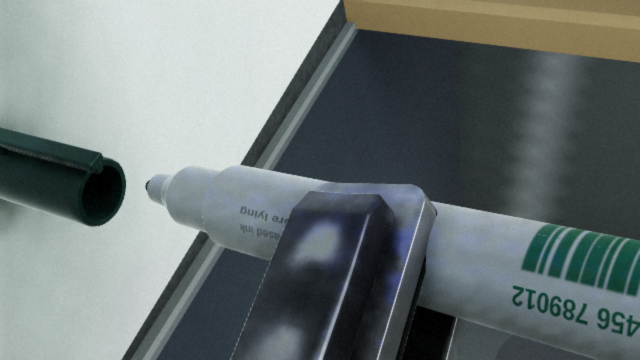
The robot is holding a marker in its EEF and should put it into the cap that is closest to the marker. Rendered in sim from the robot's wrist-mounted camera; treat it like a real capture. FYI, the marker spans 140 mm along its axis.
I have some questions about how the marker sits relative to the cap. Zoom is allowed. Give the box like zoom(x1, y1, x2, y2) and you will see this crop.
zoom(70, 20, 340, 290)
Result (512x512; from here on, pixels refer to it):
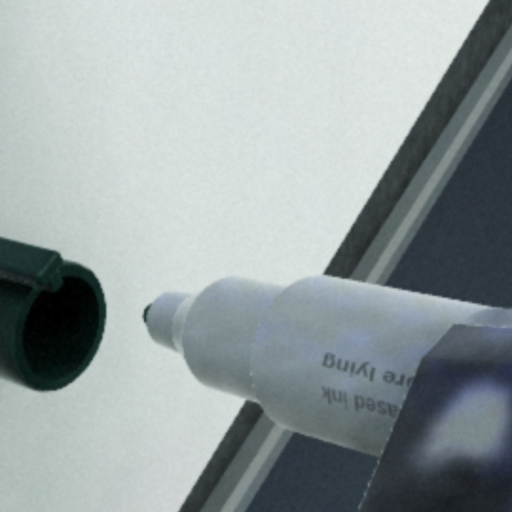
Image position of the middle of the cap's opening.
(61, 327)
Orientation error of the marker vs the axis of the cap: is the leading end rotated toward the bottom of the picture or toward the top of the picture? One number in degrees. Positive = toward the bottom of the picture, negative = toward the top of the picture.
0
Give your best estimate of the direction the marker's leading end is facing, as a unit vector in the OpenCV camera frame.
[-0.76, -0.14, 0.63]
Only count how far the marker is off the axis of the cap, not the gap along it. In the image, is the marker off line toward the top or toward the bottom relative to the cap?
Toward the top
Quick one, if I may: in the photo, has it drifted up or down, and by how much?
Up, 4.6 mm
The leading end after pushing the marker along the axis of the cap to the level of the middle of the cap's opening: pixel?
(68, 293)
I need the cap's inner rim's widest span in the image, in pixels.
108 px
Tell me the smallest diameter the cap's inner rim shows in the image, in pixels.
73 px
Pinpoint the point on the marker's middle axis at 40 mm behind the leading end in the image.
(376, 369)
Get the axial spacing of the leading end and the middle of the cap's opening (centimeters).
1.32 cm
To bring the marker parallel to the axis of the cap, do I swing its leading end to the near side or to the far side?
near side
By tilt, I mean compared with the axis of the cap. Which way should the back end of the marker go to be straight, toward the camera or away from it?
Away from the camera, by 16°.
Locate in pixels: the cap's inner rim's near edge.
(24, 318)
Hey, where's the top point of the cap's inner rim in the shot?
(77, 276)
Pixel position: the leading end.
(149, 313)
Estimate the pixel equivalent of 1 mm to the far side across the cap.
5.2
